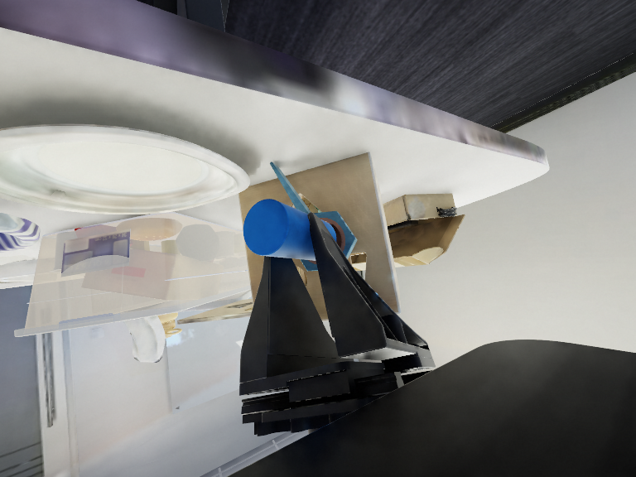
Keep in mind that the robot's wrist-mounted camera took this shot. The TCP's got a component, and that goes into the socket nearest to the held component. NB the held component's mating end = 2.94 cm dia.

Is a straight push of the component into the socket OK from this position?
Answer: Not yet. Tilt the component's tail end 13° to the right and 4° toward the bottom of the picture, pivoting on its leading end. Then slide it straight in.
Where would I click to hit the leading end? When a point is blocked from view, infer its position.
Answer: x=318, y=240
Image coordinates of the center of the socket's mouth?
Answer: x=321, y=241
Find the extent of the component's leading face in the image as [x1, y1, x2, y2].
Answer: [300, 220, 336, 260]
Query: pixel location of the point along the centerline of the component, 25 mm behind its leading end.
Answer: x=300, y=235
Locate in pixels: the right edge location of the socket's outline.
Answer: x=341, y=240
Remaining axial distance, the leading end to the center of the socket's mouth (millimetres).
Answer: Can't tell exactly when looking along the axis: roughly 5 to 25 mm. A side view would settle it.
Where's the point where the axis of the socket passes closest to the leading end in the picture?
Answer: x=317, y=240
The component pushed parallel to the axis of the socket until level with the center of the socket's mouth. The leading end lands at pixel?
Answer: x=321, y=241
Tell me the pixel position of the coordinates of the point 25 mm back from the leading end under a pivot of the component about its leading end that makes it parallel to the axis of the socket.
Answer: x=308, y=238
